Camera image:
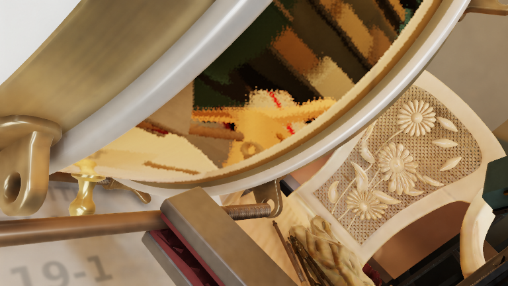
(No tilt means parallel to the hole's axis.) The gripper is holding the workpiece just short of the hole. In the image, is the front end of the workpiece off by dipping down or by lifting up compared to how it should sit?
up
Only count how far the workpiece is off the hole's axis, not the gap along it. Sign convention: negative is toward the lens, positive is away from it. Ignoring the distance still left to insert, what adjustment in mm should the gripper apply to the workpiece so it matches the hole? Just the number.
6.1
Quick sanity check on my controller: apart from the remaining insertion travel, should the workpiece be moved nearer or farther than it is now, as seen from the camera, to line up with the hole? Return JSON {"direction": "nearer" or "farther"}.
{"direction": "farther"}
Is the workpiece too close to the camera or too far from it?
Too close
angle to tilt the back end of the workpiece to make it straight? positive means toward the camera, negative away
+13°
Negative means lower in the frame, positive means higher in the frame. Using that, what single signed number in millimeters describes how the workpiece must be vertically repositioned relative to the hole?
+2.1 mm
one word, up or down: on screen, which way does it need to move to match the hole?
up
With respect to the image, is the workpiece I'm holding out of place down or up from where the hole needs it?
down
